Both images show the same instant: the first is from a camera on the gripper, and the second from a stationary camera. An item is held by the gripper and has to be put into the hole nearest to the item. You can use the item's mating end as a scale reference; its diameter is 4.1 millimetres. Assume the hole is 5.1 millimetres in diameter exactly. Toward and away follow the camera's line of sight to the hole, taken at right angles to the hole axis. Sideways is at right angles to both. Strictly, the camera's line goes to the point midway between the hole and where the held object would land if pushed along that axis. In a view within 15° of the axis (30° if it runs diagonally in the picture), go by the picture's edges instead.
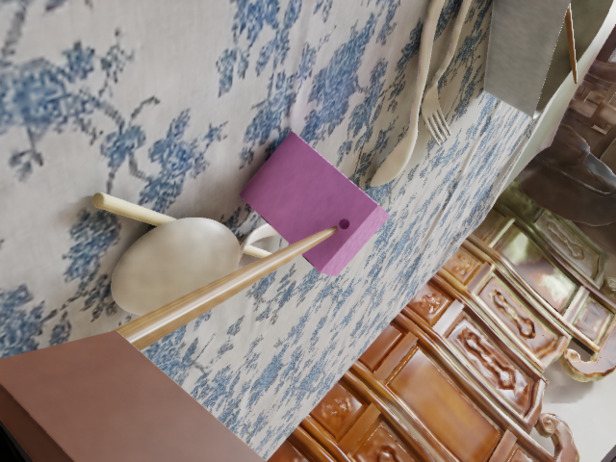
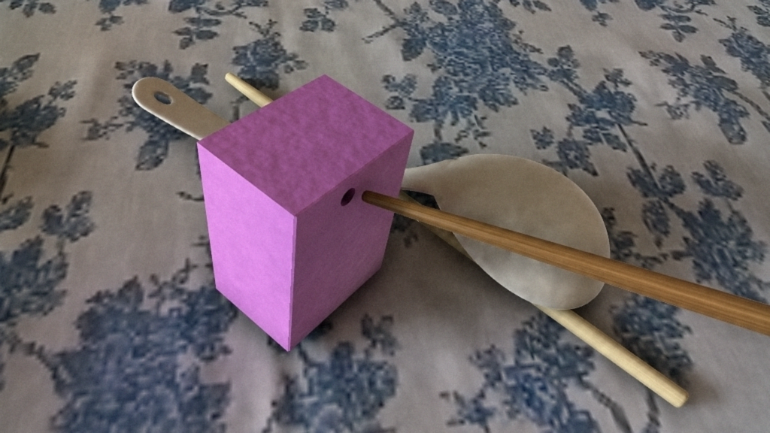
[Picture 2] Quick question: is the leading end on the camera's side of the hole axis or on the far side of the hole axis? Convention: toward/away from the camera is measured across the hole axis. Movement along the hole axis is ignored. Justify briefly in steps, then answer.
Picture 2: leading end at (363, 195), hole at (348, 197)
Picture 1: leading end at (335, 228), hole at (344, 224)
Let g be the gap along the axis, d the offset away from picture 2's camera, and s the offset downward in picture 2
s ≈ -2.5 mm
In picture 2 it looks 2.8 mm out along the axis: 0.92 g + 0.4 d = 2.8
In picture 1 it looks 2.3 mm out along the axis: 0.29 g + 0.84 d + 0.47 s = 2.3
Solving: g = 1.5 mm, d = 3.6 mm
=> Far side
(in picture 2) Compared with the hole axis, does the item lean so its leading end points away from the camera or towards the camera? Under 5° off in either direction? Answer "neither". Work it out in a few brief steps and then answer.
If it were straight, the item would be seen about 68° from end-on
It's seen about 69° from end-on
Its tail end leans 69 - 68 = 1° away from the camera, so its leading end points towards the camera
=> neither
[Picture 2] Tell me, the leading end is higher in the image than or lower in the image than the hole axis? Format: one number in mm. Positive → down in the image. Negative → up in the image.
-2.5
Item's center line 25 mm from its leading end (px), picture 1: (319, 237)
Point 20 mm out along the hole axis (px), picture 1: (333, 217)
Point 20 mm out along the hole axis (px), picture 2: (414, 244)
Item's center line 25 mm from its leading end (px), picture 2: (461, 225)
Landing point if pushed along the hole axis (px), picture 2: (358, 192)
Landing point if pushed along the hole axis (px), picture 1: (336, 228)
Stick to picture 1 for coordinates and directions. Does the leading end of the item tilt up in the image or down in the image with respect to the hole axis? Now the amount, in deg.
15° up
